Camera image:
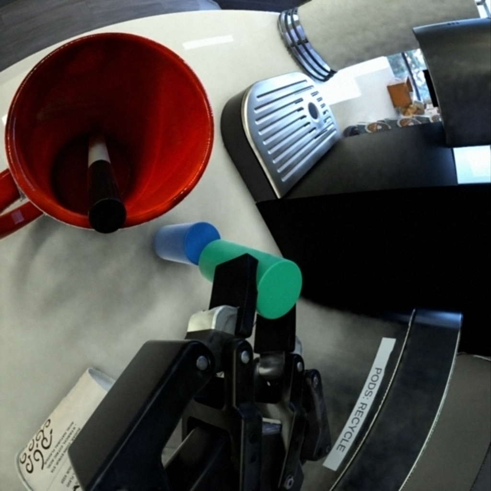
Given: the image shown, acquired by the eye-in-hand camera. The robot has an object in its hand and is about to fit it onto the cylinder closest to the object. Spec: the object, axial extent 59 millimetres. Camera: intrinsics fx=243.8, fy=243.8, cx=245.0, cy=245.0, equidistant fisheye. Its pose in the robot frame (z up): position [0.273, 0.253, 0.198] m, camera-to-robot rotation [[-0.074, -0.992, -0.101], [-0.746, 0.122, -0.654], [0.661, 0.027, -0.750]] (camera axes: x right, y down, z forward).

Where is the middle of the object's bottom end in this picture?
x=218, y=261

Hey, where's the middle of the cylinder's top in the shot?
x=203, y=244

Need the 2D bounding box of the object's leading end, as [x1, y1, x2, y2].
[198, 239, 237, 282]

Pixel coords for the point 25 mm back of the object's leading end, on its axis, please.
x=240, y=271

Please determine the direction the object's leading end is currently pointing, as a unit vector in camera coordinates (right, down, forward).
[-0.57, -0.18, 0.80]

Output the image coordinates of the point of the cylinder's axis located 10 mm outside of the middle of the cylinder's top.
x=212, y=244

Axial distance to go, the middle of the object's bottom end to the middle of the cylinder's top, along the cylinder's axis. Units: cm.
0.95 cm

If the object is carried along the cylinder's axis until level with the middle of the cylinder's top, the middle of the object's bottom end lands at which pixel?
x=210, y=260

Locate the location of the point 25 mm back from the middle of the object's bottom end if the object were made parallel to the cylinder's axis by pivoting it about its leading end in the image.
x=244, y=264

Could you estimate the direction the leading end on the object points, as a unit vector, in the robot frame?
[0.14, -0.12, -0.98]

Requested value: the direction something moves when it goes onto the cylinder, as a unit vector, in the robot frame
[0.00, 0.00, -1.00]

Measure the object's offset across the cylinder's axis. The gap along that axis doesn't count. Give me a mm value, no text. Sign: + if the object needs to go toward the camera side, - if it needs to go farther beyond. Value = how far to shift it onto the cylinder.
6.7

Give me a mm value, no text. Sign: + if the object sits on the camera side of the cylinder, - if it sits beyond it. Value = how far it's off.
-6.7

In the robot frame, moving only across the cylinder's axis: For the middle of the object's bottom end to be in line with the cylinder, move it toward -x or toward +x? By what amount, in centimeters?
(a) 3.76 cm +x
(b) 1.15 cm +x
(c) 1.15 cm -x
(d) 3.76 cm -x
b

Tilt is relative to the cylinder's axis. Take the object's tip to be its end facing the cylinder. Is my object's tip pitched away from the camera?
Yes.

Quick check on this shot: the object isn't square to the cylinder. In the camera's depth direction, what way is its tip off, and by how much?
Away from the camera, 5°

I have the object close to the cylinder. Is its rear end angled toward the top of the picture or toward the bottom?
Bottom

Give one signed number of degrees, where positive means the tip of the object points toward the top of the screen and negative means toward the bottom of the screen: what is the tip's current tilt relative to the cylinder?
10
